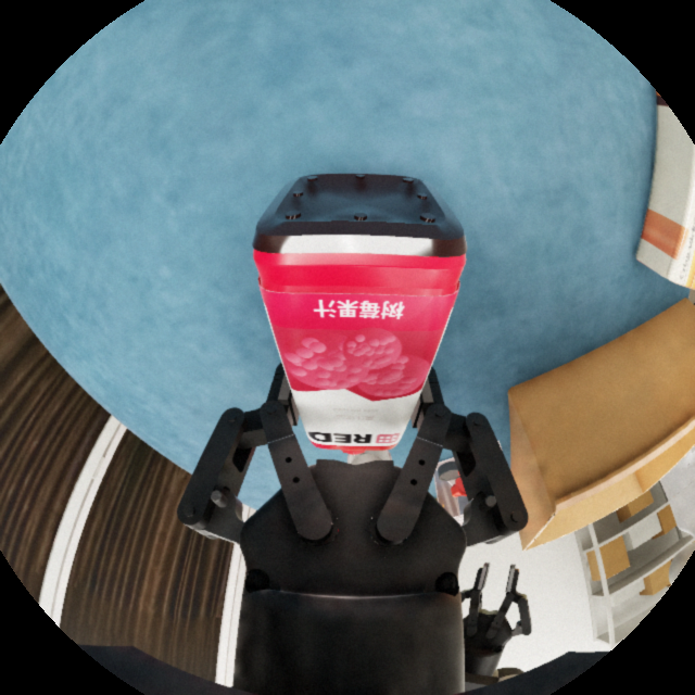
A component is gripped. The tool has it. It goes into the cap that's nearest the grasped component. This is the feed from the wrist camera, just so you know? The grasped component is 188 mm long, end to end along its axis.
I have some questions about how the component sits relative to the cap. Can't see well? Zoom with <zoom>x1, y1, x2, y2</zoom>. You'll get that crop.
<zoom>230, 270, 490, 530</zoom>
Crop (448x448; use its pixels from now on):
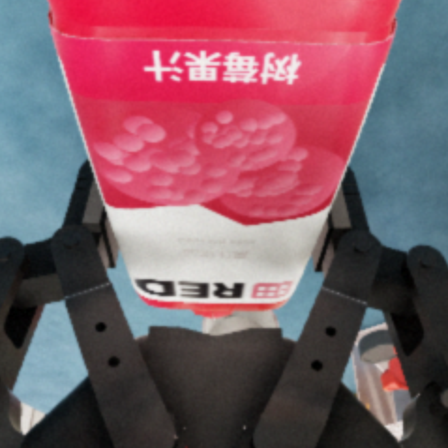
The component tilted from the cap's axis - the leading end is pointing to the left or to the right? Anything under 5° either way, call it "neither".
neither
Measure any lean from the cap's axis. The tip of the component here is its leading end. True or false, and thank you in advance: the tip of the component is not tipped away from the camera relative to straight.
False
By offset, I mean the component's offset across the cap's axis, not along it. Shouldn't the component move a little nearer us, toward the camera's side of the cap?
Yes
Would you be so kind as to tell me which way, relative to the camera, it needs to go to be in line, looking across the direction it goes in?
Toward the camera
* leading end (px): (213, 285)
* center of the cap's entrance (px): (240, 327)
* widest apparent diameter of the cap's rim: 70 px
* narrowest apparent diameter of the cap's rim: 60 px
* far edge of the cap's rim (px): (242, 297)
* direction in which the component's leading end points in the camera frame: [0.01, 0.64, 0.77]
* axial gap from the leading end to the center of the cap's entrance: 20.0 mm
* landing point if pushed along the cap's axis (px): (212, 306)
